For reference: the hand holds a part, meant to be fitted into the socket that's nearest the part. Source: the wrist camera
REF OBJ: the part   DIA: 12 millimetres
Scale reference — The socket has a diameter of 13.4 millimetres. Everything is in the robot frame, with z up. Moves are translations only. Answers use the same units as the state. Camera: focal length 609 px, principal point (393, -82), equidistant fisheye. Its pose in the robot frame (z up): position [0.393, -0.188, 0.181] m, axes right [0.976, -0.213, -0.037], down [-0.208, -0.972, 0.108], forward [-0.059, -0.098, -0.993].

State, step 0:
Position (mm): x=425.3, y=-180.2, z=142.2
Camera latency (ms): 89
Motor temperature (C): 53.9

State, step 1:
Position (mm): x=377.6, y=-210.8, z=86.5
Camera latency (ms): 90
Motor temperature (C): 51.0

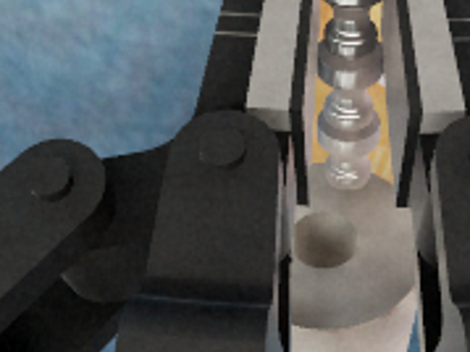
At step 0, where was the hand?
x=425.3, y=-180.2, z=142.2

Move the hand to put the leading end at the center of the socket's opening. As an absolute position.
x=372.2, y=-218.3, z=97.0

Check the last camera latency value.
90 ms
